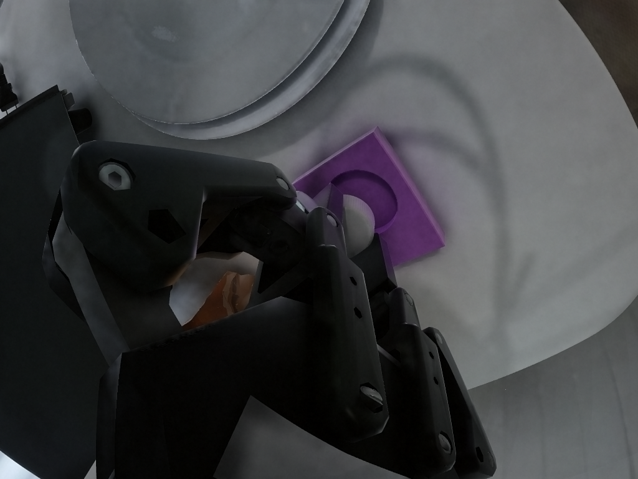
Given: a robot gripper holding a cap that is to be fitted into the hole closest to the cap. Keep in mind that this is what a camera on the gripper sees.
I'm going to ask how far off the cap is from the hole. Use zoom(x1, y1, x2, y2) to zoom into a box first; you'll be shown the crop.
zoom(270, 110, 460, 300)
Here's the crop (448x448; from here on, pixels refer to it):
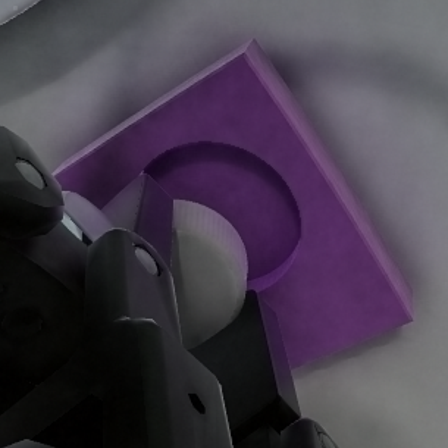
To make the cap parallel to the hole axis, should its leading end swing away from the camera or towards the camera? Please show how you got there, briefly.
Leading end at (173, 265)
10 mm back along its center line: (170, 293)
If it were straight, that would be at (159, 293)
The difference has a component of 3.7 px towards the camera
At about 4.39 px/mm, that's 3.7 / 4.39 = 0.8 mm
Its rear end leans asin(0.8 / 10) = 5° that way, so its leading end points away from the camera
Final answer: towards
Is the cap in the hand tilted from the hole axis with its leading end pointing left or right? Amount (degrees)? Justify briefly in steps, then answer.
Leading end at (173, 265)
10 mm back along its center line: (170, 293)
If it were straight, that would be at (159, 293)
The difference has a component of 10.7 px right
At about 5.48 px/mm, that's 10.7 / 5.48 = 2.0 mm
Its rear end leans asin(2.0 / 10) = 12° that way, so its leading end points left
Final answer: left, 12°
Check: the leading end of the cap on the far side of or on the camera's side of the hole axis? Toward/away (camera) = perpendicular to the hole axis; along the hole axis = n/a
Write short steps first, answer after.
Leading end at (173, 265), hole at (213, 224)
Gap along the axis ≈ 4.8 mm
Pushed straight in, it lands at (179, 253)
Its miss has a component of 41.1 px away from the camera
Scale that way ≈ 4.34 px/mm
Offset = 41.1 / 4.34 = 9.5 mm
Final answer: far side
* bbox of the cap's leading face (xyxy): [99, 198, 247, 325]
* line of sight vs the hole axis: 30°
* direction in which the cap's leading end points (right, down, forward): [0.11, -0.56, 0.82]
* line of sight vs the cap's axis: 31°
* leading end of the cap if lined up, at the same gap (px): (207, 235)
